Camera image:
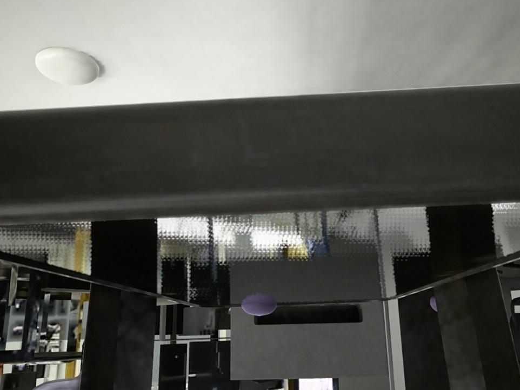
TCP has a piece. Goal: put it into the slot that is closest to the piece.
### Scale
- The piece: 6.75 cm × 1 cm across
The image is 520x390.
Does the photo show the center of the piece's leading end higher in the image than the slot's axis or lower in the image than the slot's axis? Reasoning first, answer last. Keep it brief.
Leading end at (293, 291), slot at (307, 314)
Gap along the axis ≈ 143.5 mm
Pushed straight in, it lands at (298, 309)
Its miss has a component of 5.1 px toward the top of the picture
Scale that way ≈ 1.59 px/mm
Offset = 5.1 / 1.59 = 3.2 mm
Answer: Higher
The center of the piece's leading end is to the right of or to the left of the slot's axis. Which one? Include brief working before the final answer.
Leading end at (293, 291), slot at (307, 314)
Gap along the axis ≈ 143.5 mm
Pushed straight in, it lands at (298, 309)
Its miss has a component of 9.1 px to the left
Scale that way ≈ 1.56 px/mm
Offset = 9.1 / 1.56 = 5.8 mm
Answer: Left
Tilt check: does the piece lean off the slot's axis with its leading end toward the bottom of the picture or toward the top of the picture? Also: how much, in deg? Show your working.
Leading end at (293, 291)
50 mm back along its center line: (291, 275)
If it were straight, that would be at (288, 275)
The difference has a component of 0.2 px toward the top of the picture
At about 4.02 px/mm, that's 0.2 / 4.02 = 0.0 mm
Its rear end leans asin(0.0 / 50) = 0° that way
Answer: 0°
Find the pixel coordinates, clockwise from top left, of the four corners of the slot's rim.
(253, 305), (361, 303), (363, 322), (254, 325)
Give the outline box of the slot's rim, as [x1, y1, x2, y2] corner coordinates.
[253, 303, 363, 325]
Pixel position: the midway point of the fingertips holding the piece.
(289, 225)
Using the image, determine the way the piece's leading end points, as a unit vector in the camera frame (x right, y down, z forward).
[0.05, 0.27, 0.96]
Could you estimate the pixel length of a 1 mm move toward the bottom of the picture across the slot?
1.6
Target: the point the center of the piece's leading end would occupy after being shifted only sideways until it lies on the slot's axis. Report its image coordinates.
(310, 300)
